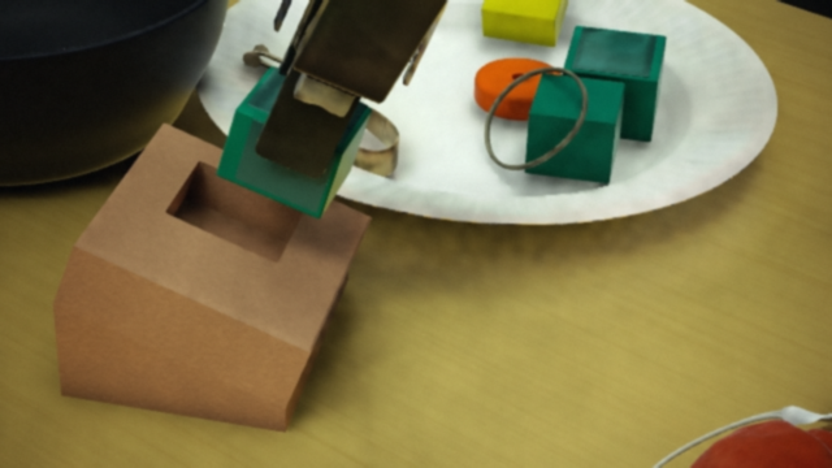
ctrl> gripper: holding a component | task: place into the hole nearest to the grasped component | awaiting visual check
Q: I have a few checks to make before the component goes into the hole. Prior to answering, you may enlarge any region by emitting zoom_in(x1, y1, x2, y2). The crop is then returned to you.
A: zoom_in(110, 90, 420, 400)
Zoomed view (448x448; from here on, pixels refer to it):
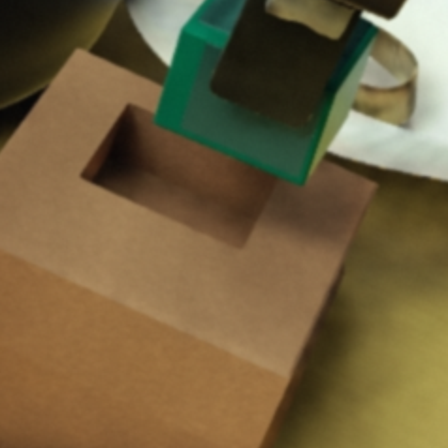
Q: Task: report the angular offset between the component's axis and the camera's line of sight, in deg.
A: 58°
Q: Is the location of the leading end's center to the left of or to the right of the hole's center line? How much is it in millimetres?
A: right, 9 mm
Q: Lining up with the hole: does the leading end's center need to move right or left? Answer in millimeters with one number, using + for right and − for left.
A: -9
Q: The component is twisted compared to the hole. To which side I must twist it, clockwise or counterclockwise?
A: Counterclockwise
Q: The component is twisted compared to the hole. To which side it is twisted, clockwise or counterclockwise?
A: Clockwise
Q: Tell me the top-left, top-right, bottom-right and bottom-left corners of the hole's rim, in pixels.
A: (129, 101), (283, 171), (241, 251), (78, 177)
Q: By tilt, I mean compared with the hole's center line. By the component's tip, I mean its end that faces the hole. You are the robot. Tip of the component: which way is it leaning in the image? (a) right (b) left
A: a
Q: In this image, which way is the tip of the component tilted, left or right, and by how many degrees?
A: Right, 4 degrees
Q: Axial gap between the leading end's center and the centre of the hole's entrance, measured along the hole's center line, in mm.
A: 18 mm
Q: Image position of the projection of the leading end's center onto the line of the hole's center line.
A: (210, 108)
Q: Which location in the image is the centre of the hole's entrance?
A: (183, 174)
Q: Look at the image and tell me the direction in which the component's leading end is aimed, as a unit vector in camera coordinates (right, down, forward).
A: [-0.30, 0.79, 0.53]
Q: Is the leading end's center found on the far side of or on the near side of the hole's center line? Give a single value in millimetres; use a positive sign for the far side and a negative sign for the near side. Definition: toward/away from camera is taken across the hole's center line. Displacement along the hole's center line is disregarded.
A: 1
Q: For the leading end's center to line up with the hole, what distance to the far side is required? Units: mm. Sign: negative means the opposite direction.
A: -1
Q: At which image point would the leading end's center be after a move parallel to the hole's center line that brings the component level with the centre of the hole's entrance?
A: (224, 187)
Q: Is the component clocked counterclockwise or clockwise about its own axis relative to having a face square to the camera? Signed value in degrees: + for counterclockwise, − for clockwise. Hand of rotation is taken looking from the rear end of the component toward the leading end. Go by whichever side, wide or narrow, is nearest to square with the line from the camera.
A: -9
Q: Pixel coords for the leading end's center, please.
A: (251, 121)
